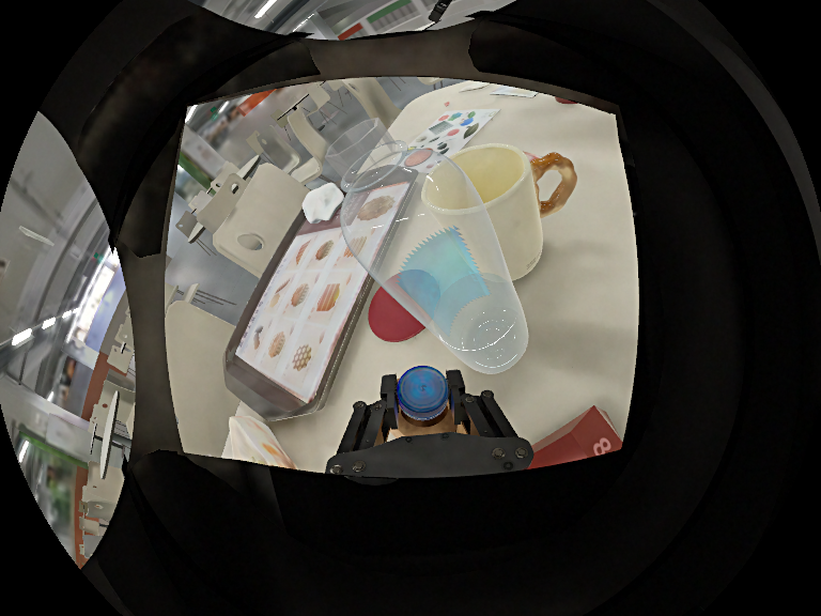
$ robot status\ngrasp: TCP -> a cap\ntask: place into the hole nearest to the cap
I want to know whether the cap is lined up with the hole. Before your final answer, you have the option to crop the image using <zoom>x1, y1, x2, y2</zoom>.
<zoom>380, 350, 490, 460</zoom>
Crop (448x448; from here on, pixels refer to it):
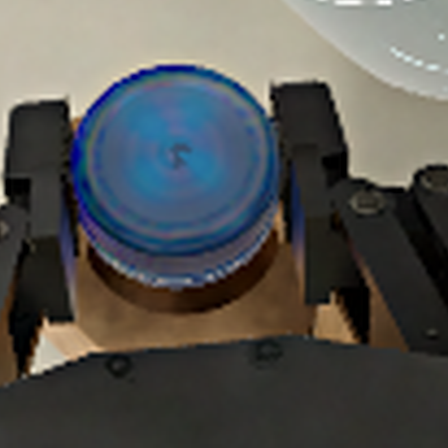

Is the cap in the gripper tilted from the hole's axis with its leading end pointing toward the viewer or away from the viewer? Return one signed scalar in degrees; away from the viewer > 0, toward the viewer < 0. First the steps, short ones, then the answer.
If it were straight, the cap would be seen about 27° from end-on
It's seen about 21° from end-on
Its rear end leans 27 - 21 = 6° toward the viewer, so its leading end points away from the viewer
Answer: 6
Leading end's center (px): (177, 194)
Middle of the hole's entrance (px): (181, 222)
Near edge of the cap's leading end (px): (183, 288)
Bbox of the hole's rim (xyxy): [81, 136, 282, 315]
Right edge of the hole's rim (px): (281, 214)
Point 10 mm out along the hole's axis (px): (179, 195)
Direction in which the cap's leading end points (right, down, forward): [0.05, 0.62, 0.78]
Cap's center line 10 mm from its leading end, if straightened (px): (174, 164)
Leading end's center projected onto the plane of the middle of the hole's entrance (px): (178, 213)
